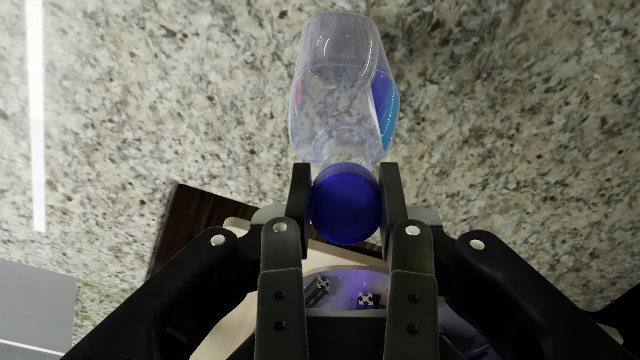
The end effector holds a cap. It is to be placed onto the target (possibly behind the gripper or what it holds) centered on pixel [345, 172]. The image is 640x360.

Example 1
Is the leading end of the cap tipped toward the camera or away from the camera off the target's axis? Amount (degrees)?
Away, 23 degrees
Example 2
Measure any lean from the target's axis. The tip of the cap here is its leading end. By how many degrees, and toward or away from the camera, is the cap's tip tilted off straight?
23 degrees, away from the camera.
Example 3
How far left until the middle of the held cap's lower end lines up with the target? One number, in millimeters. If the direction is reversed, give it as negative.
0
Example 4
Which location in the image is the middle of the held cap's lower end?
(345, 195)
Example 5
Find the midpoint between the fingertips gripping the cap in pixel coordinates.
(345, 180)
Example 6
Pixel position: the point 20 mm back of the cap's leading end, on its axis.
(346, 210)
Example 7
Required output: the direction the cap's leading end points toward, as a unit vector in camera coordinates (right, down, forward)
[0.05, -0.24, 0.97]
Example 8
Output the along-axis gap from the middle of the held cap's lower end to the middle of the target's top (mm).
17 mm
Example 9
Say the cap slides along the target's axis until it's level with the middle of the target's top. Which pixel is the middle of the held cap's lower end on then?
(344, 172)
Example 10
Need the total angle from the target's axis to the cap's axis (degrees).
23 degrees
